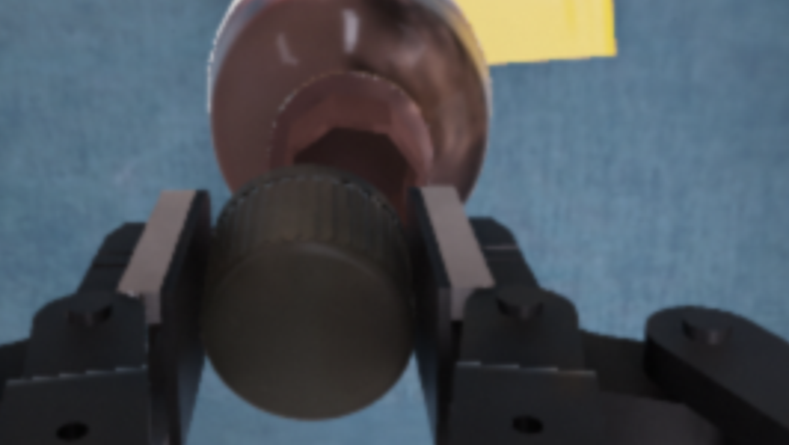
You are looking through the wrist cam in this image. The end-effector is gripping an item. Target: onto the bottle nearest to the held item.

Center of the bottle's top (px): (351, 188)

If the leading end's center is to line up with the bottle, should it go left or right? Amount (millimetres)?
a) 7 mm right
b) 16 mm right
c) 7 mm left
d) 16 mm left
a
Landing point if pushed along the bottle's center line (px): (311, 208)
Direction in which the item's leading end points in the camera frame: [0.01, -0.42, 0.91]

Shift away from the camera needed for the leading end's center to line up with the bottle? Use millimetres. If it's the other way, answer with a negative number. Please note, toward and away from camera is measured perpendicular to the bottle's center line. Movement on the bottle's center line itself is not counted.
-3

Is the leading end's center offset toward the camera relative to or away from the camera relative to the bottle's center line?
Away
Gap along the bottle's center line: 19 mm

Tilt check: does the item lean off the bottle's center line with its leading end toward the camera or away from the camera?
Toward
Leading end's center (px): (309, 254)
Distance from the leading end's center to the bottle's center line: 8 mm
